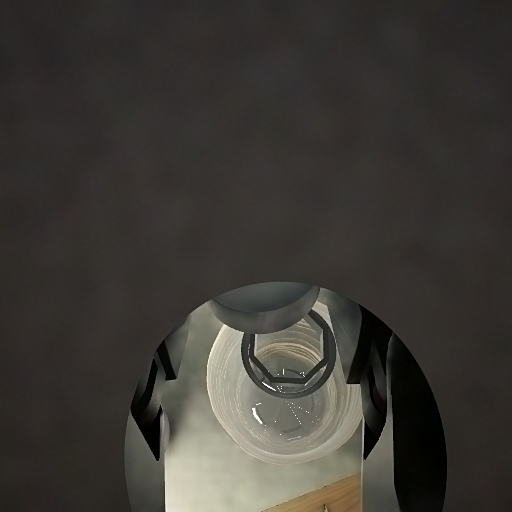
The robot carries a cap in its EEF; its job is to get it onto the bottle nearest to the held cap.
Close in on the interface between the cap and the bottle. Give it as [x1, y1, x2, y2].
[170, 150, 460, 440]
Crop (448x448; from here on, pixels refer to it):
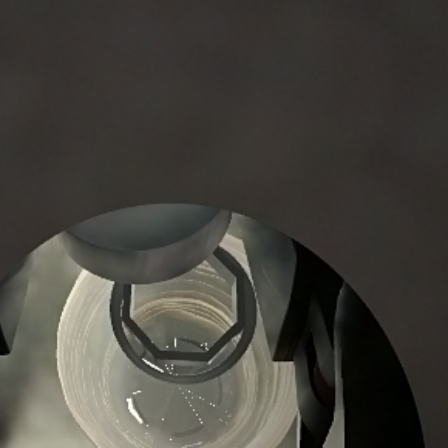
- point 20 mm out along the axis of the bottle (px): (185, 266)
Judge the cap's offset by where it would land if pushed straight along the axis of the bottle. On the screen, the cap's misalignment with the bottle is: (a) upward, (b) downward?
(a) upward
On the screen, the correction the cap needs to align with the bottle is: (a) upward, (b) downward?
(b) downward
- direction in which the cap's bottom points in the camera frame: [0.07, 0.55, 0.84]
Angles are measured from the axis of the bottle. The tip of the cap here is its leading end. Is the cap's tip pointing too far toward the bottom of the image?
Yes
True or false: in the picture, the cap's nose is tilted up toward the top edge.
False
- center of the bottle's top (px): (183, 296)
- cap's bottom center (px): (140, 198)
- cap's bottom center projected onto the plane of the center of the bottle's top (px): (145, 236)
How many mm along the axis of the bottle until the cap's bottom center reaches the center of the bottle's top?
Hard to tell when looking along the axis: probably 10 to 22 mm. A look from the side would help.
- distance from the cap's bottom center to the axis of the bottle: 13 mm
